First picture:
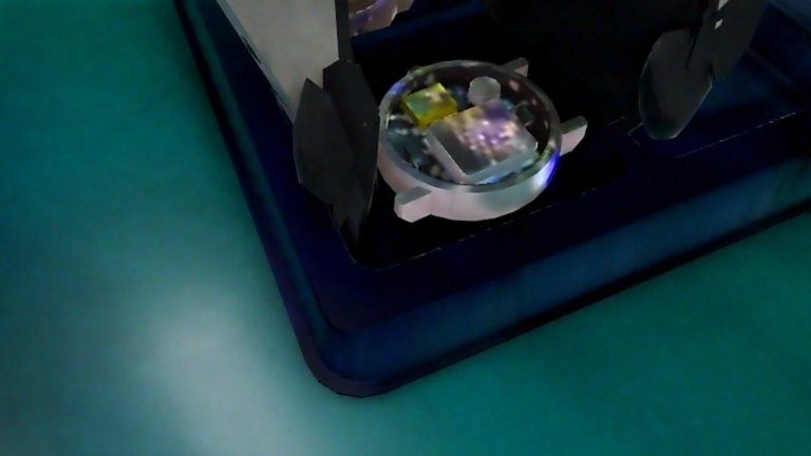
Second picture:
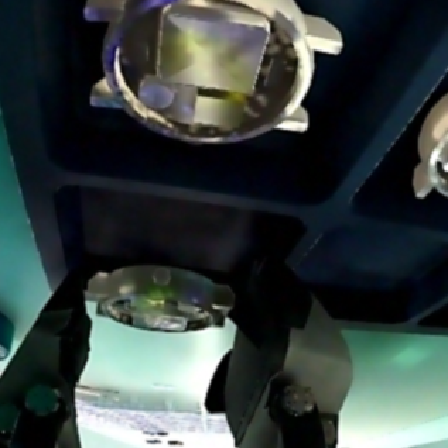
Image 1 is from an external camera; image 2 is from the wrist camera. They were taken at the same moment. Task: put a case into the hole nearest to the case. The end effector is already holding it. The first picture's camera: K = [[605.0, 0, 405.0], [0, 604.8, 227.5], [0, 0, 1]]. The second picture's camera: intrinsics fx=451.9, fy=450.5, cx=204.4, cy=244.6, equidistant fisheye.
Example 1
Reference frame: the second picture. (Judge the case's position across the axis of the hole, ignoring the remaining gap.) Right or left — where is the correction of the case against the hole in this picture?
Right
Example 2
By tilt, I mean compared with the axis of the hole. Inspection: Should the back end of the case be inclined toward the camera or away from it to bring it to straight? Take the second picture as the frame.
The back end should be inclined 2° toward the camera.
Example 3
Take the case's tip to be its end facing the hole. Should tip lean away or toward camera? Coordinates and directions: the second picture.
away
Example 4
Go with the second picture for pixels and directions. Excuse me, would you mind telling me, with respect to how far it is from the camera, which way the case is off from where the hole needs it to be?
Too far from the camera
